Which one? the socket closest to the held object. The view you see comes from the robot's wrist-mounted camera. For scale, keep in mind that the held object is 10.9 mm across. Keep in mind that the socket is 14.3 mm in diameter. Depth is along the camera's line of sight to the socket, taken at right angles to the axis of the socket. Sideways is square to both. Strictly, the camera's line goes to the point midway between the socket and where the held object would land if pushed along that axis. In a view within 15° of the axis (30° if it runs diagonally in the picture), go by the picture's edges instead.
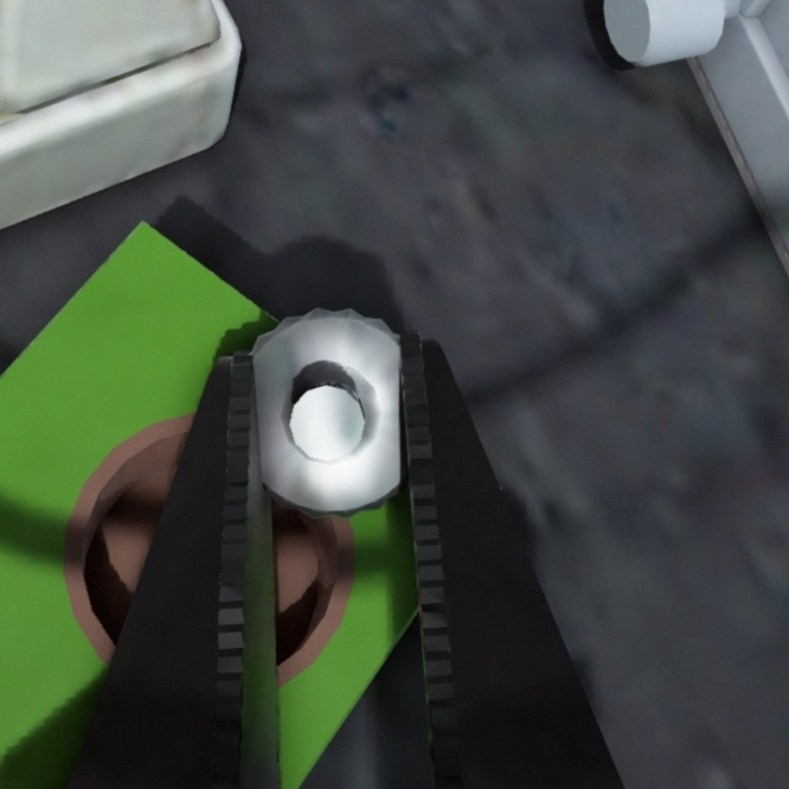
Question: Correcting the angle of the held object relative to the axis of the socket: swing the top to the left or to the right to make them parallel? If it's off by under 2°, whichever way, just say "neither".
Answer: neither
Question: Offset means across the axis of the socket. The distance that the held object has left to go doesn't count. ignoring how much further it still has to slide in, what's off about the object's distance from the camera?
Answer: it's too far
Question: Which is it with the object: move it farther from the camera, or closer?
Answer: Move it closer to the camera, 9.0 mm.
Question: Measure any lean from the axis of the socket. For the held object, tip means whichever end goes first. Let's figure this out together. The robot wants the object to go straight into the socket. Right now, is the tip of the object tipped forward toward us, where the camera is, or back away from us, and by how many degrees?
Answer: Back away from us, 23 degrees.
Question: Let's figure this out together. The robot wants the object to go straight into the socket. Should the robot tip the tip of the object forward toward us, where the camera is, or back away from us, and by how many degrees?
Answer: Forward toward us, 23 degrees.
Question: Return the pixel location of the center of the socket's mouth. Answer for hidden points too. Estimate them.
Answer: (211,553)
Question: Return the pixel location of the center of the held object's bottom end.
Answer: (334,407)
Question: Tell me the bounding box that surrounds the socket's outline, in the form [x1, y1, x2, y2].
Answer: [82, 429, 337, 685]
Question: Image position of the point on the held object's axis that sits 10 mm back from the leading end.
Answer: (328,419)
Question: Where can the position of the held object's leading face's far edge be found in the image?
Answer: (375,317)
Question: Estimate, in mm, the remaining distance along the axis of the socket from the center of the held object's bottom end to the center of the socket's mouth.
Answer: Hard to tell from nearly end-on: roughly 0 to 8 mm. A side view would help.
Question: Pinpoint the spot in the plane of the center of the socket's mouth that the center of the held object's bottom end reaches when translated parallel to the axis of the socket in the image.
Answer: (320,434)
